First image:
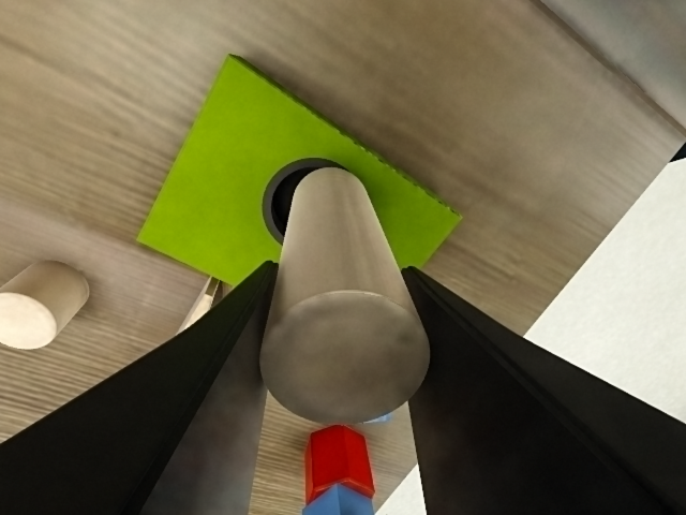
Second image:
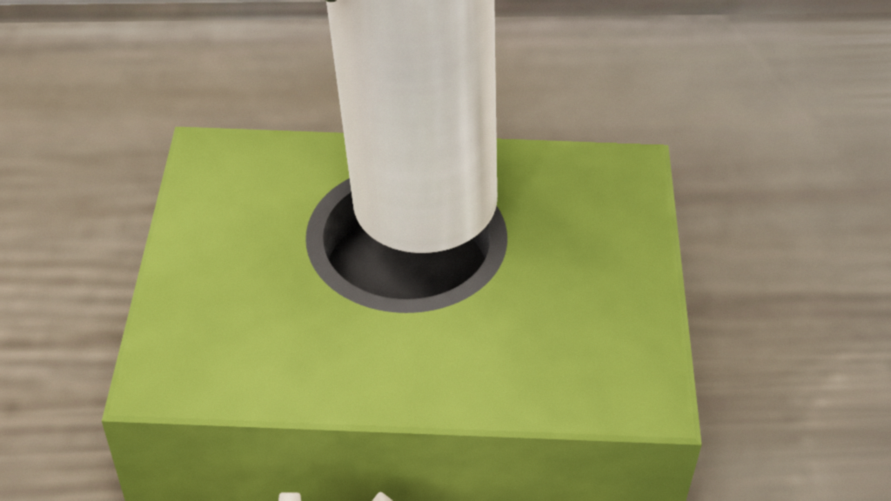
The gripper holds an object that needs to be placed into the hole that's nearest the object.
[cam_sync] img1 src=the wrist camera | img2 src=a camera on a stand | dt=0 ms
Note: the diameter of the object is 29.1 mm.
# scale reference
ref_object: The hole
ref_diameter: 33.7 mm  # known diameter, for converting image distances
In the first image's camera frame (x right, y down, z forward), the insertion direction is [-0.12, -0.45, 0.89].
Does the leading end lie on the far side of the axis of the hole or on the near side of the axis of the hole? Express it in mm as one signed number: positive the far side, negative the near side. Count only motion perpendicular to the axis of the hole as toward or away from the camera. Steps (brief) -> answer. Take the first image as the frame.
The first image: leading end at [330, 205], hole at [314, 209]
The second image: leading end at [425, 199], hole at [406, 235]
Let g be the gap along the axis, d the offset away from the first image's camera, and s the offset to the right in the first image
s ≈ 6.6 mm
In the first image it looks -0.8 mm out along the axis: 0.33 g + 0.94 d - 0.06 s = -0.8
In the second image it looks 7.3 mm out along the axis: 0.68 g - 0.56 d + 0.48 s = 7.3
Solving: g = 4.4 mm, d = -2.0 mm
So: -2.0
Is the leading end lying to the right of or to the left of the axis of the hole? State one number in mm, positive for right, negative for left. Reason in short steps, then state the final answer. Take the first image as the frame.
Leading end at [330, 205], hole at [314, 209]
Gap along the axis ≈ 4.4 mm
Pushed straight in, it lands at [329, 201]
Its miss has a component of 16.7 px right
Scale that way ≈ 2.53 px/mm
Offset = 16.7 / 2.53 = 6.6 mm
So: +6.6
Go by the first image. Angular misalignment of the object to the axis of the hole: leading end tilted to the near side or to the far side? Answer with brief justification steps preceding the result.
If it were straight, the object would be seen about 19° from end-on
It's seen about 18° from end-on
Its rear end leans 19 - 18 = 1° to the near side, so its leading end points to the far side
So: far side
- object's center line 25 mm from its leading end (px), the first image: [332, 228]
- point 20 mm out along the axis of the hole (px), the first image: [316, 228]
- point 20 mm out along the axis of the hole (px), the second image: [406, 163]
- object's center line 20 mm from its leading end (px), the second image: [419, 127]
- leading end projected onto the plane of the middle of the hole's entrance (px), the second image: [425, 214]
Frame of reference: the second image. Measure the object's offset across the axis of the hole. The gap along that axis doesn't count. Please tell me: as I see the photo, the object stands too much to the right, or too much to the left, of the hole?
Too much to the right
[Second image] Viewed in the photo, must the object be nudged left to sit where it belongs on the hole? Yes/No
Yes
